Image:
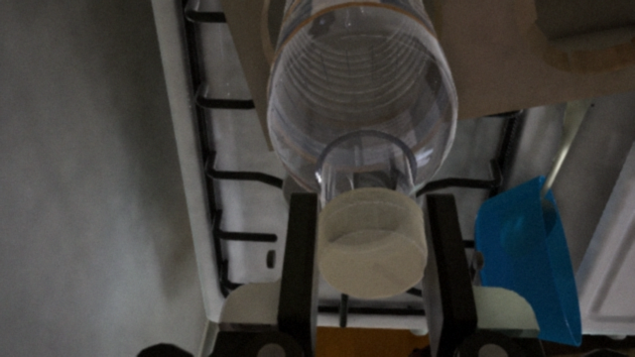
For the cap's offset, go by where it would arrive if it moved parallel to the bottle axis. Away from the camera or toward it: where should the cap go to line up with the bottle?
Toward it
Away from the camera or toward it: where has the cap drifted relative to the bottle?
Away from it
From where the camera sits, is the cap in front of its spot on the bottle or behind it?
behind
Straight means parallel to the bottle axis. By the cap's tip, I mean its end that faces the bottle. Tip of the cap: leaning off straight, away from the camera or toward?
Toward
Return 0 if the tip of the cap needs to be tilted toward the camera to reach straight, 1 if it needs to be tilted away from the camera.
1
